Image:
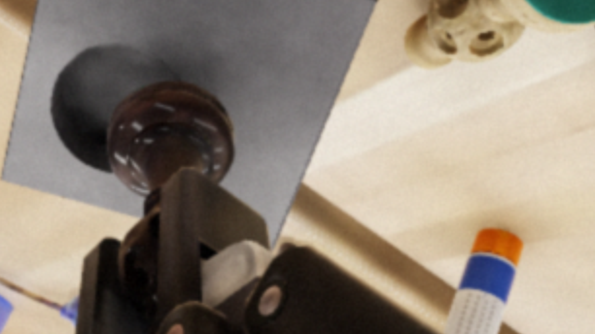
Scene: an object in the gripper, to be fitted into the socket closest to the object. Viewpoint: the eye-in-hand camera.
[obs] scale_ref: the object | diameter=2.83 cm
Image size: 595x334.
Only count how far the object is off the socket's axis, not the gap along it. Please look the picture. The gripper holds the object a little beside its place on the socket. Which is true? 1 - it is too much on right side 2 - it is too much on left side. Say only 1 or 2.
1
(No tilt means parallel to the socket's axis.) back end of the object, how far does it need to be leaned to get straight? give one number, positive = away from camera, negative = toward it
-9.0°
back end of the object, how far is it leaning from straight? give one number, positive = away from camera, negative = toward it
+9.0°
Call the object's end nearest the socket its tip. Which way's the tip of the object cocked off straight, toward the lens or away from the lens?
Toward
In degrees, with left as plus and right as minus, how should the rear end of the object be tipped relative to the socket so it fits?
+5.8°
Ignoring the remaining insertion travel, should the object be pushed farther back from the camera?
Yes.
